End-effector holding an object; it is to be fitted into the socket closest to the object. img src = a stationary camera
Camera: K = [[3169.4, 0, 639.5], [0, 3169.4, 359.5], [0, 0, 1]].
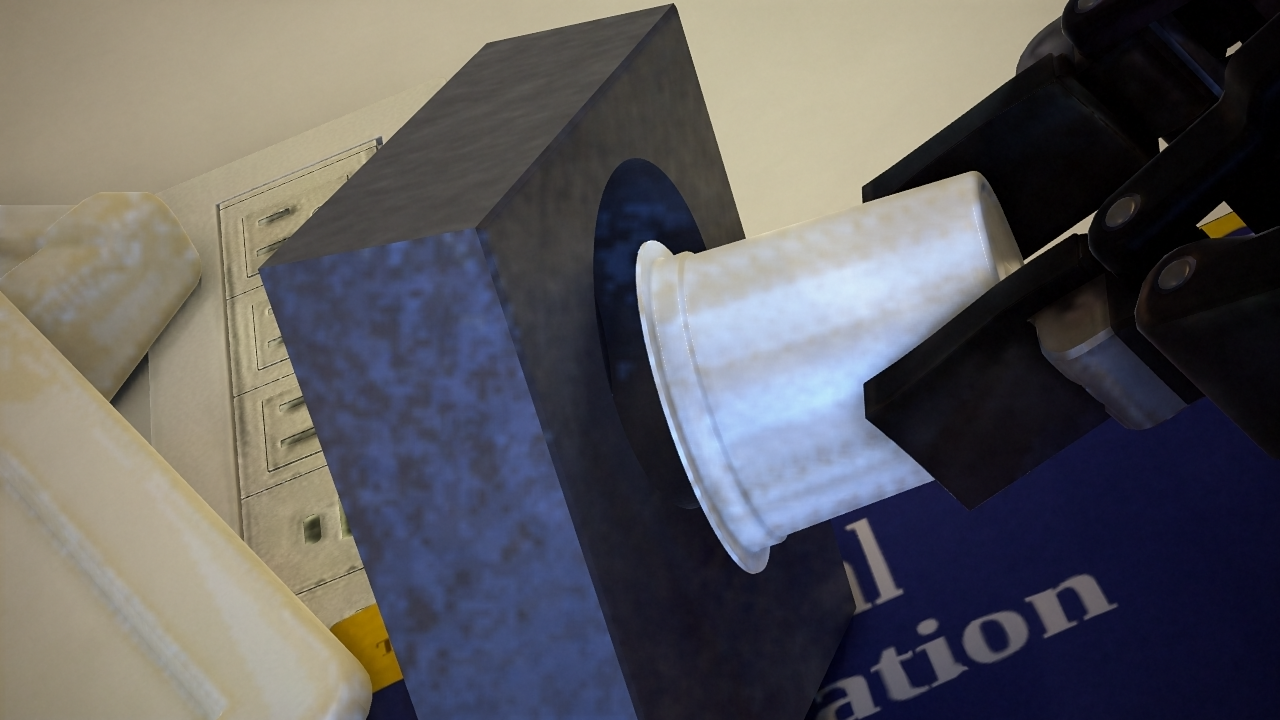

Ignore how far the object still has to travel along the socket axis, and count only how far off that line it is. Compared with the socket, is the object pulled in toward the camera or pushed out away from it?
Pulled in
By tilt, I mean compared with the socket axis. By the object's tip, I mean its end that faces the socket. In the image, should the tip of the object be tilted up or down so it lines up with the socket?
up
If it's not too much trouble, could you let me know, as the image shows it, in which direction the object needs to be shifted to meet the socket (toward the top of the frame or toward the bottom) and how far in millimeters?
Toward the top of the frame, 11.0 mm
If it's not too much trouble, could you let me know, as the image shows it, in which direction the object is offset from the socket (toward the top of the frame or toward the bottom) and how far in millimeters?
Toward the bottom of the frame, 11.0 mm
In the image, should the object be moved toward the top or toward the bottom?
Top
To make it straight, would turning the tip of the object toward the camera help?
No
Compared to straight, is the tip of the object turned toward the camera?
Yes
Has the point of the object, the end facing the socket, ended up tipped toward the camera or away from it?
Toward the camera
